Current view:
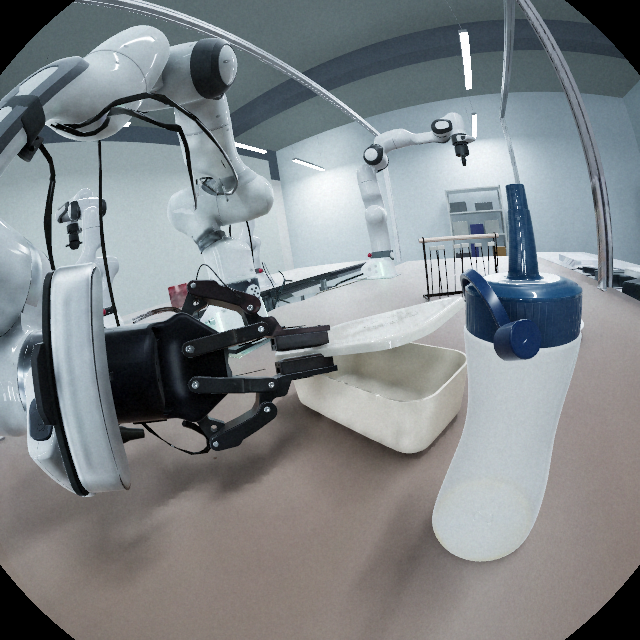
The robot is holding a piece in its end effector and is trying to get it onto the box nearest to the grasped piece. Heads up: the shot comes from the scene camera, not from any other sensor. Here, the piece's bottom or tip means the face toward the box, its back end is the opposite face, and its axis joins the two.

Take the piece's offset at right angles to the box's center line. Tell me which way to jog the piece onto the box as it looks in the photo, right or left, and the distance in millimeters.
Right, 5.9 millimeters

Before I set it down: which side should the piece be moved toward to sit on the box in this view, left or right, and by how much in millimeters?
Right, 5.9 millimeters

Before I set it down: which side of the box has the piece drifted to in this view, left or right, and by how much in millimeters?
Left, 5.9 millimeters

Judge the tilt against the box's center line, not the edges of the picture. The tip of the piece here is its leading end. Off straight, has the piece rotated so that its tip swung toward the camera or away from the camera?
Toward the camera

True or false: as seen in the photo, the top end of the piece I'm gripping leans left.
True

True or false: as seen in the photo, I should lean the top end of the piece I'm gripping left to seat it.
False

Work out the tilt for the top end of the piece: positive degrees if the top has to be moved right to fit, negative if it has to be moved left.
+12°
